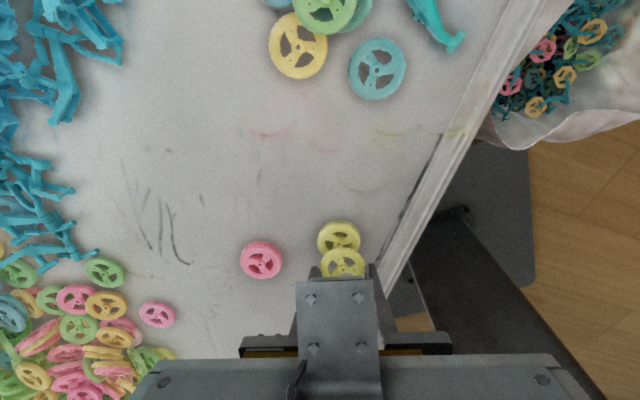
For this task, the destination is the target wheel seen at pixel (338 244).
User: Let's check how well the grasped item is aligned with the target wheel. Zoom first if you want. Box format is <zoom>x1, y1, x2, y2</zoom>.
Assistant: <zoom>290, 200, 390, 300</zoom>
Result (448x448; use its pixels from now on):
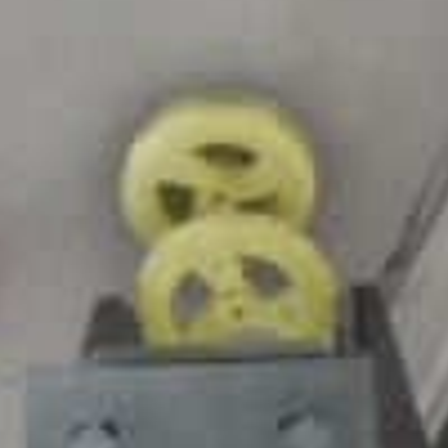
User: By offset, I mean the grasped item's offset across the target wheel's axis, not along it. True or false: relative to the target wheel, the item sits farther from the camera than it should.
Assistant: True
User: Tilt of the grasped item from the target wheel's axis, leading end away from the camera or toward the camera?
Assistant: Away
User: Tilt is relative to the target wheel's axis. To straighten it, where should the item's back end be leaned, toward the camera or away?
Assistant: It should be leaned away from the camera.
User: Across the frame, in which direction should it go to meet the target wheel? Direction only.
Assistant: left
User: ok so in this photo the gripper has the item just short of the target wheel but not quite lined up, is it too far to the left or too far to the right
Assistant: too far to the right
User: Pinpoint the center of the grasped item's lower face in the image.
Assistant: (234, 292)
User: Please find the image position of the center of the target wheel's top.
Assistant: (217, 199)
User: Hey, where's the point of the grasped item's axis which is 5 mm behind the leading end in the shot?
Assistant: (235, 312)
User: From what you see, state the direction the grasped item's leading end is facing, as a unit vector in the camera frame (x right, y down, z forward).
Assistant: [0.03, -0.39, 0.92]
